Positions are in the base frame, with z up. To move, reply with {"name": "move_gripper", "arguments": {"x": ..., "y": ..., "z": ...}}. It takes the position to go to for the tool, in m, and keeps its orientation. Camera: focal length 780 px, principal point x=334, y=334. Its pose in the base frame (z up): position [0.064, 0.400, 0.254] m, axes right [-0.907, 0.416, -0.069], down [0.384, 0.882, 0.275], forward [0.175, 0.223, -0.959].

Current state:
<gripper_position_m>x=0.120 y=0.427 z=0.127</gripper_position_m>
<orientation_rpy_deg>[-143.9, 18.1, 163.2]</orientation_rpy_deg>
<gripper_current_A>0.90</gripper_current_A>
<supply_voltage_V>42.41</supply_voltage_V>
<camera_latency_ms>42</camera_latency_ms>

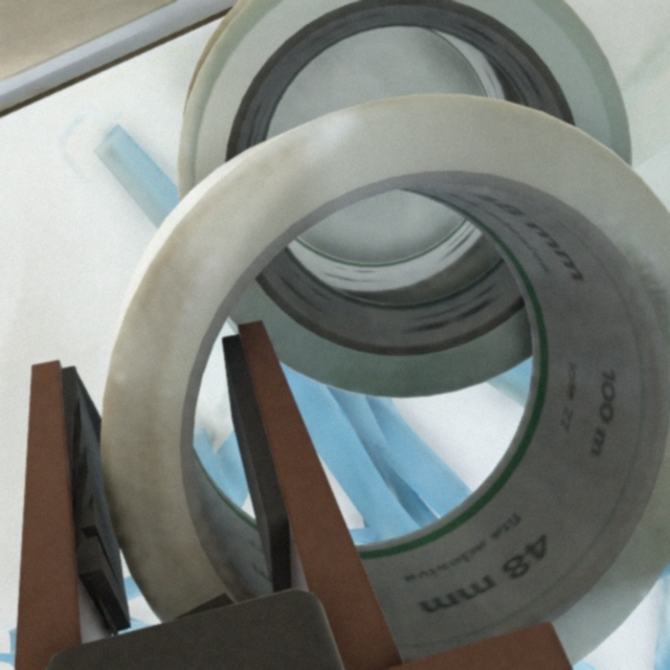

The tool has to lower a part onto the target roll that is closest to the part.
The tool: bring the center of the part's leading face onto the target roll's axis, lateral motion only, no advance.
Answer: {"name": "move_gripper", "arguments": {"x": 0.098, "y": 0.395, "z": 0.127}}
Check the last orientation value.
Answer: [-143.9, 18.1, 163.2]
